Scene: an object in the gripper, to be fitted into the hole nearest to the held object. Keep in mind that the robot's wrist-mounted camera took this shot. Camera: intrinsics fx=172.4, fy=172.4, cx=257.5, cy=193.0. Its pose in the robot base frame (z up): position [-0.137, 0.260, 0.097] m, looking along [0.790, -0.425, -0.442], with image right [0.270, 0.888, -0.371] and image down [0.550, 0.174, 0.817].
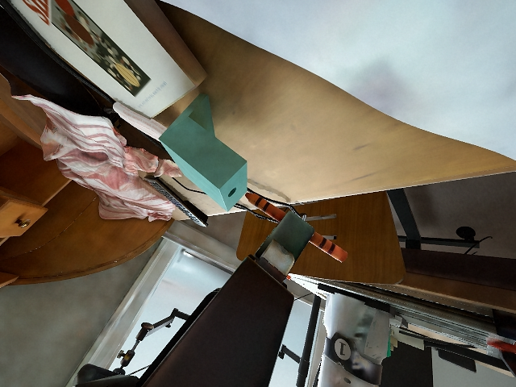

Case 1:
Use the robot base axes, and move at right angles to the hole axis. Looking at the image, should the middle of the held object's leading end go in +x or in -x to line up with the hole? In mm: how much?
Can't tell exactly from this view: somewhere between 4.0 mm -x and 6.0 mm +x. I'd look again from closer, or from another side.

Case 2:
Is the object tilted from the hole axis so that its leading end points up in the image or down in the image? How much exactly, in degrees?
5.9 degrees down

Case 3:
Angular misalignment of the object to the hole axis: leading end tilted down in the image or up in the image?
Down

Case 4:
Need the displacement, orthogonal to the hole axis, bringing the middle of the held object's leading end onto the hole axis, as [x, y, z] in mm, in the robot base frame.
[1.3, -2.2, 4.7]

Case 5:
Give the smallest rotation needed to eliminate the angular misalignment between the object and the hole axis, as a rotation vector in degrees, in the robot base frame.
[6, -2, -1]

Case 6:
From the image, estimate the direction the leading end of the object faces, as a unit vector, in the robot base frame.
[-0.39, -0.90, -0.19]
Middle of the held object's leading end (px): (245,193)
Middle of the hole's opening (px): (232,192)
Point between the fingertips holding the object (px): (298,223)
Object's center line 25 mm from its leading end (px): (274,212)
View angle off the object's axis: 77.4 degrees
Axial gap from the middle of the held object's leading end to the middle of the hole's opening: 8.9 mm
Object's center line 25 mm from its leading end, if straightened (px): (272,215)
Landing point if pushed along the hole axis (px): (236,186)
